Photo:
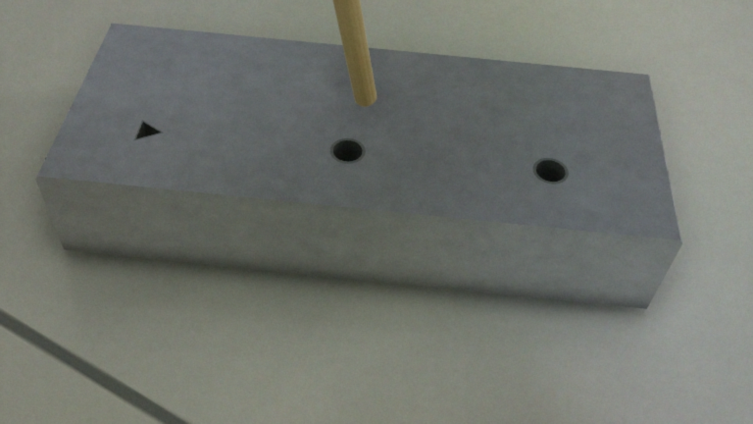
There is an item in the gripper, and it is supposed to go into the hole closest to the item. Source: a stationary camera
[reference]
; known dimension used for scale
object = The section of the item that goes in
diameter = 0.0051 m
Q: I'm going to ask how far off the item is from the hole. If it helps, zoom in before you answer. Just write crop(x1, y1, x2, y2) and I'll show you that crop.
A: crop(260, 0, 450, 190)
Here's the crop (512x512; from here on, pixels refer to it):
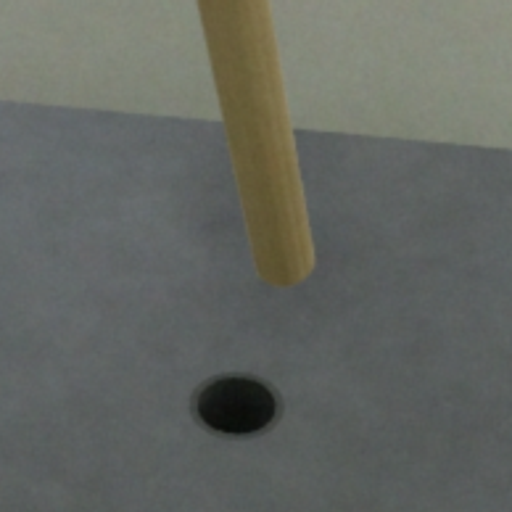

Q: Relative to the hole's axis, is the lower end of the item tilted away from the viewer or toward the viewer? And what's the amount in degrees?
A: 6 deg away

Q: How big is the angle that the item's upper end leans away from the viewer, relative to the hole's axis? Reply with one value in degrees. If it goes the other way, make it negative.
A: -6

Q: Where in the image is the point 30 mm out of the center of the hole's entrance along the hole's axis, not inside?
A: [245, 117]

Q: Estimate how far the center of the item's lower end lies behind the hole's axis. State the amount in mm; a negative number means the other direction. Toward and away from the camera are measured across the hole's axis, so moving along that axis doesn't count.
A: 6

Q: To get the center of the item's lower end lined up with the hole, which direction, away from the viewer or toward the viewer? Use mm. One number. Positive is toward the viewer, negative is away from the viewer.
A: 6

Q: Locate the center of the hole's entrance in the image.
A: [236, 405]

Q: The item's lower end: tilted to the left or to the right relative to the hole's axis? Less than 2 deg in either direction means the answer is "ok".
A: Right

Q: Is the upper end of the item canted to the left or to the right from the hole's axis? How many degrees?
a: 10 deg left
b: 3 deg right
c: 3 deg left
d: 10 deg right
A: a

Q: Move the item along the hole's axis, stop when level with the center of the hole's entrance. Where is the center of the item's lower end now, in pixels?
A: [281, 353]

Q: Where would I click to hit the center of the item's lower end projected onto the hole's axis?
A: [239, 321]

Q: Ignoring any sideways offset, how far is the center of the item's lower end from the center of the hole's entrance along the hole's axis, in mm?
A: 10 mm

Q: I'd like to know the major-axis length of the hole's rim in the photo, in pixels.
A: 79

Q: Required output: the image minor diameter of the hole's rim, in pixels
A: 56

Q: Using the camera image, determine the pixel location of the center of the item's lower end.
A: [285, 268]

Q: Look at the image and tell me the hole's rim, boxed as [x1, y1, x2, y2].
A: [197, 377, 275, 434]

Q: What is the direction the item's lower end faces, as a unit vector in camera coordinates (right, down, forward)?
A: [0.12, 0.56, 0.82]

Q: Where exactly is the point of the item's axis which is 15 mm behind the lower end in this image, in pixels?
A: [259, 136]

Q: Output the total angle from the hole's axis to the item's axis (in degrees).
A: 11
